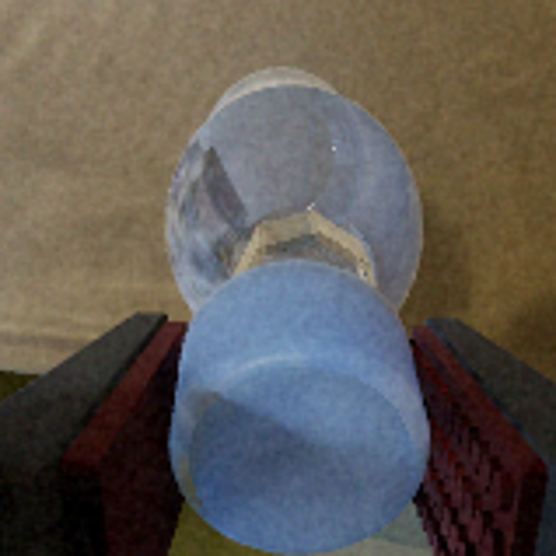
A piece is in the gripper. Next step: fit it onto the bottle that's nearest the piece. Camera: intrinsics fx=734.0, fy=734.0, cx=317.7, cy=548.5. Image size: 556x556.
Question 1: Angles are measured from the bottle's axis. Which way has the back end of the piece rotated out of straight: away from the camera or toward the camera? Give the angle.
Away from the camera, 9°

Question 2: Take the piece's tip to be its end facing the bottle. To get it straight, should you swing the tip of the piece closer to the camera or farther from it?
farther

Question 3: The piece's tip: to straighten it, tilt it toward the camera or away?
Away, by 9°.

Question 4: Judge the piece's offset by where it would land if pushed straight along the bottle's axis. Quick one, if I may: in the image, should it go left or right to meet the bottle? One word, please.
right
